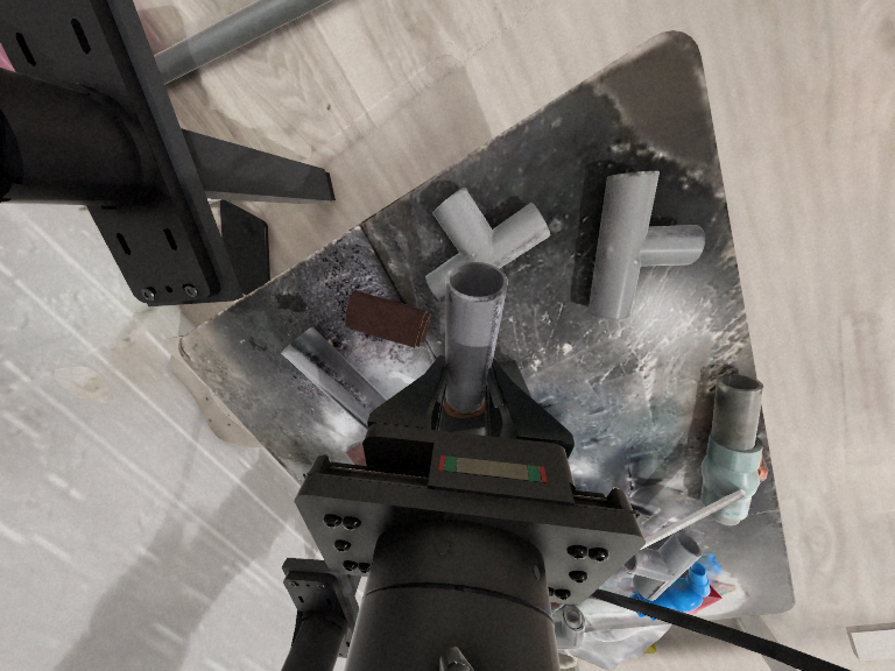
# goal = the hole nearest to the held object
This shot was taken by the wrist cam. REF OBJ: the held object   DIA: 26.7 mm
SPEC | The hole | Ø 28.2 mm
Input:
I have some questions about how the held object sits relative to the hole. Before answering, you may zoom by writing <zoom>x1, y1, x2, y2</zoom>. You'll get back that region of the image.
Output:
<zoom>360, 250, 550, 440</zoom>
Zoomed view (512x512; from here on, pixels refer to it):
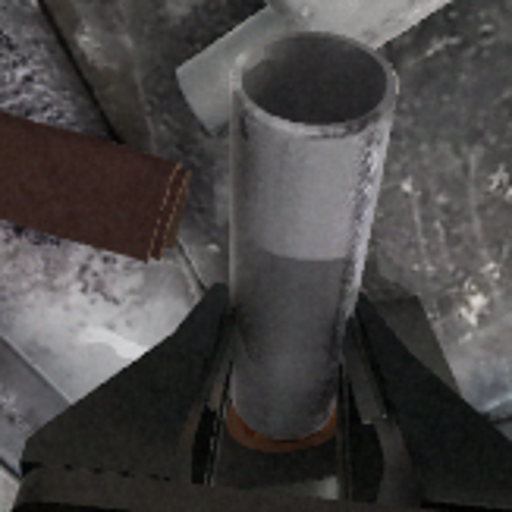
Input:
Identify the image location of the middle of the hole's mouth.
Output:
(290, 408)
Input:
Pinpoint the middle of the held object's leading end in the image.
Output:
(283, 391)
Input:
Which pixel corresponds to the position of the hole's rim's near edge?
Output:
(298, 441)
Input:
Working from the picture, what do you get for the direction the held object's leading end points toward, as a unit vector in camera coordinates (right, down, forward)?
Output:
[0.00, 0.67, 0.74]
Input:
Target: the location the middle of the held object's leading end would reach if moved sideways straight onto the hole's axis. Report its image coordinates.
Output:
(284, 380)
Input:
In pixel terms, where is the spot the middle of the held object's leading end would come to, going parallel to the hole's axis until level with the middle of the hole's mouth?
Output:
(290, 419)
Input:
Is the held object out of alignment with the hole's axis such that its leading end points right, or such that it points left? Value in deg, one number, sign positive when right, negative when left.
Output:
-9
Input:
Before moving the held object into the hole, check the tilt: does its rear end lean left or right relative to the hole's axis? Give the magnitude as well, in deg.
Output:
9 degrees right
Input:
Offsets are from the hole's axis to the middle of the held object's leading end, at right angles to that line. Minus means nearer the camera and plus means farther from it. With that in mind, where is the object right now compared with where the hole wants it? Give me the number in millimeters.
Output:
-5 mm
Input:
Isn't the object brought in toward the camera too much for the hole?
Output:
Yes
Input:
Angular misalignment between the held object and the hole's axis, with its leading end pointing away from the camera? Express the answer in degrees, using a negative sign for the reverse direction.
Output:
+27
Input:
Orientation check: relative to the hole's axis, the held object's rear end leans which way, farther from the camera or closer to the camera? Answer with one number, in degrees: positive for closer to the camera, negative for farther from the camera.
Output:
+27
